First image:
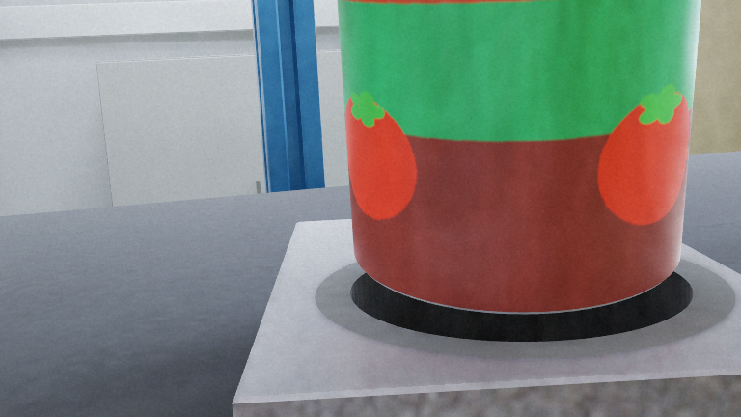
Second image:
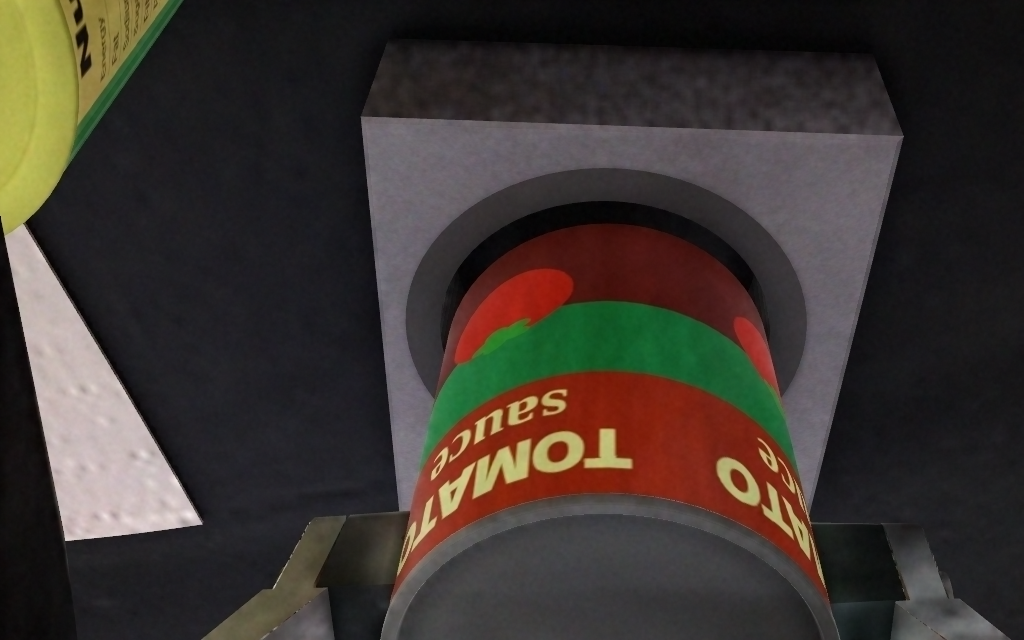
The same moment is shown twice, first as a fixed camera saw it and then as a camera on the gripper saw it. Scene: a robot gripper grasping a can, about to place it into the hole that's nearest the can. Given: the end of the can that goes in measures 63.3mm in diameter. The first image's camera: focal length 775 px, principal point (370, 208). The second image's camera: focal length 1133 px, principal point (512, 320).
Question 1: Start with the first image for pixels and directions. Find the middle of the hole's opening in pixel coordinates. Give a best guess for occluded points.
(514, 283)
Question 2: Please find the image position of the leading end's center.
(511, 243)
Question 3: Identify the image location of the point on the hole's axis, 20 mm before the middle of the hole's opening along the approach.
(512, 186)
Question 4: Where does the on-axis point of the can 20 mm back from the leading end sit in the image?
(511, 146)
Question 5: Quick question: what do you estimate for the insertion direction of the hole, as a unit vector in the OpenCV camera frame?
[0.05, 0.98, 0.18]
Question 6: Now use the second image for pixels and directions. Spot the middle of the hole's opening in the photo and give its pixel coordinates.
(603, 338)
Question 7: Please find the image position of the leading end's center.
(605, 366)
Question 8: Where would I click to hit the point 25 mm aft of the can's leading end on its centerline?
(605, 442)
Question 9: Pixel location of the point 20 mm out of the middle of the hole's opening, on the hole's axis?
(601, 406)
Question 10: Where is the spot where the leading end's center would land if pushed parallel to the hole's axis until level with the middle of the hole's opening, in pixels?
(605, 338)
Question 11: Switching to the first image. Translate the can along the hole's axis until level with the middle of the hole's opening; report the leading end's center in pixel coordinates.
(511, 283)
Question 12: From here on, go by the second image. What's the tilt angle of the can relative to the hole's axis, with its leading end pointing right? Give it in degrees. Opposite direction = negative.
-0.7
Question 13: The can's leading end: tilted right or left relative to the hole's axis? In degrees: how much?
0.7° left
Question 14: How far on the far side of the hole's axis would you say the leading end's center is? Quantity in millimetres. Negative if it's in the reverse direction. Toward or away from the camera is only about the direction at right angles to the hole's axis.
0.0
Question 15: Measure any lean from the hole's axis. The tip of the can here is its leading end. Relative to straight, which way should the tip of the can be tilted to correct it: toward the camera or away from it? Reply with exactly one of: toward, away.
toward
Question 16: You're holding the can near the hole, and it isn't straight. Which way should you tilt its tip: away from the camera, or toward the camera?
toward
